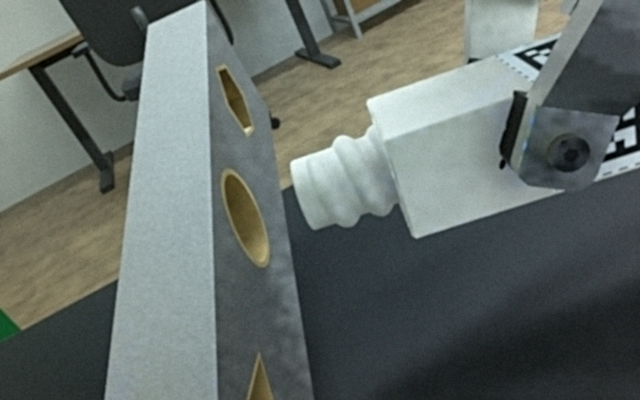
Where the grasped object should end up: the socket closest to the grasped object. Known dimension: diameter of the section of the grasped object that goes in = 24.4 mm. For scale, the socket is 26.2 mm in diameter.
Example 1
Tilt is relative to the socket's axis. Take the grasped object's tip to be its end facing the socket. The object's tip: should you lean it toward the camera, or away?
away
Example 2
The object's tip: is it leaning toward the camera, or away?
toward
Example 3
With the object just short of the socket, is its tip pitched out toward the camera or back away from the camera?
Out toward the camera
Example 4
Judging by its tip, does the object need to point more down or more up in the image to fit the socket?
down
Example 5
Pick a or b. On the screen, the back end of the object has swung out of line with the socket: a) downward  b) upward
a
